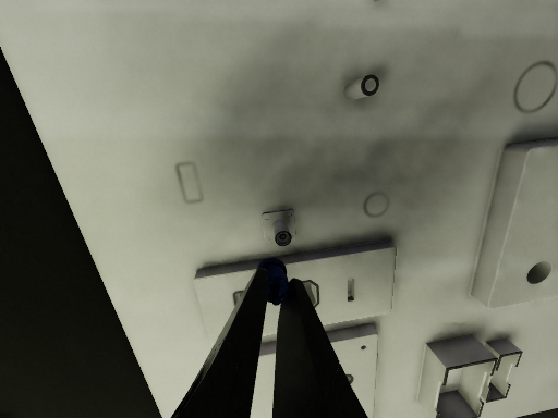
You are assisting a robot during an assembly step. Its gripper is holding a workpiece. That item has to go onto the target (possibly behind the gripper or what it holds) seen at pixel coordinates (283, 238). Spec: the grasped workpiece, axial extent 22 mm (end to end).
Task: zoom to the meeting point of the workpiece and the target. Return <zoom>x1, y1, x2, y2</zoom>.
<zoom>220, 210, 330, 320</zoom>
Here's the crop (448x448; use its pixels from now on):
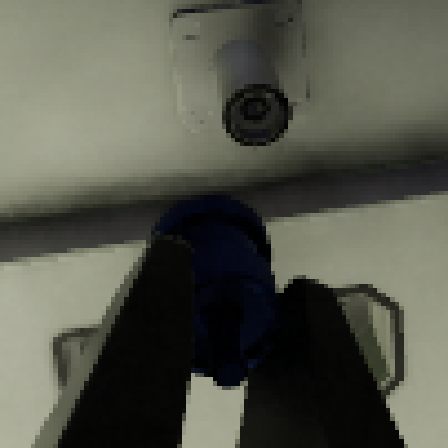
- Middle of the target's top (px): (257, 117)
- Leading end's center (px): (207, 246)
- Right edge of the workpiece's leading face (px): (266, 231)
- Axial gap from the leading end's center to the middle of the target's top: 6.8 mm
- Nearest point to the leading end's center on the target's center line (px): (265, 144)
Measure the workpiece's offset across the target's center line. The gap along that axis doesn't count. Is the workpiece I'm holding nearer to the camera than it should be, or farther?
It's farther than it should be.
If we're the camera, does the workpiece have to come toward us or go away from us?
toward us
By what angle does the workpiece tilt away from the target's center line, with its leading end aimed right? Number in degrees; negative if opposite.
-1
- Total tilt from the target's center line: 1°
